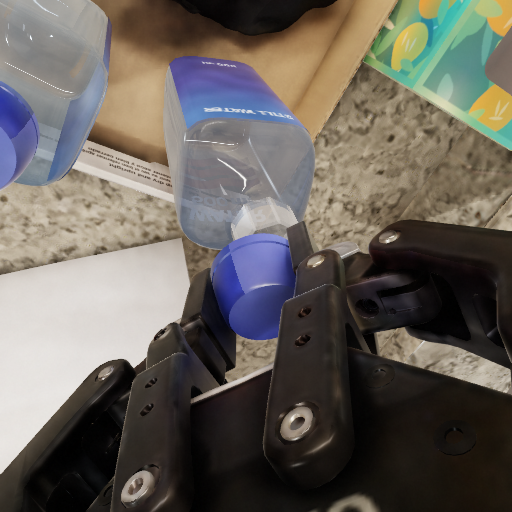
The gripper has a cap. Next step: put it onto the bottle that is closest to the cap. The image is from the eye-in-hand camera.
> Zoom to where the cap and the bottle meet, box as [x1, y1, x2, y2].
[130, 120, 360, 350]
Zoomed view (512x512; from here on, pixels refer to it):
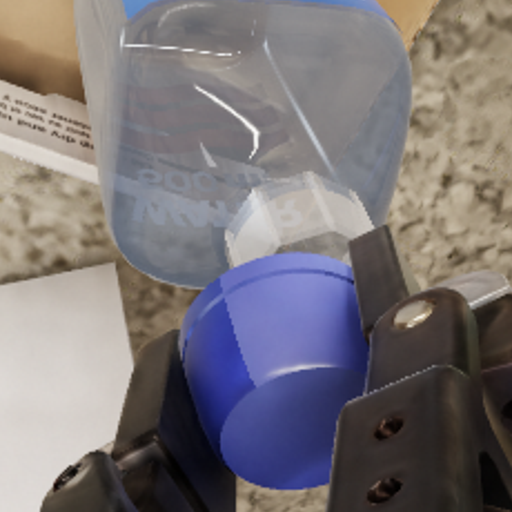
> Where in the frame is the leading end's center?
(279, 329)
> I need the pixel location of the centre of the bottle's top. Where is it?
(318, 290)
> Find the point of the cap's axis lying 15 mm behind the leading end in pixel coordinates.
(299, 398)
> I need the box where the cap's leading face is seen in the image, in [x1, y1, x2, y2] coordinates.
[178, 248, 378, 401]
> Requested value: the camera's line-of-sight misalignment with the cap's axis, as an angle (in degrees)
44
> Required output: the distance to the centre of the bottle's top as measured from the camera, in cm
16.8 cm
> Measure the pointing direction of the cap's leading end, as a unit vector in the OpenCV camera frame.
[-0.19, -0.64, 0.74]
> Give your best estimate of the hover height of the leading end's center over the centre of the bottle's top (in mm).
10.6
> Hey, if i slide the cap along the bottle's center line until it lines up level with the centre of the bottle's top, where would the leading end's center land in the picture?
(266, 290)
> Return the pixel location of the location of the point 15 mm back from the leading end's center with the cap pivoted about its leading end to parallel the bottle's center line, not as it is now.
(301, 392)
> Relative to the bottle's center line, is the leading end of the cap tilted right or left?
Right
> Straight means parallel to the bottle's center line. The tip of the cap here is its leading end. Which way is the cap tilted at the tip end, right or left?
Right
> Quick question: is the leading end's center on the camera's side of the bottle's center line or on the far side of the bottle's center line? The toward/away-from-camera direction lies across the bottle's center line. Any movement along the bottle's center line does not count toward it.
Camera's side
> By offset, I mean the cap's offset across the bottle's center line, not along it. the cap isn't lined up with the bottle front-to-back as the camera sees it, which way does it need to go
back, away from the camera
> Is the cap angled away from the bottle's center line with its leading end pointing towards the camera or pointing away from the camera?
Towards
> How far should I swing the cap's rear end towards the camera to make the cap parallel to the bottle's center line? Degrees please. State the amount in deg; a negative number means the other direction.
4
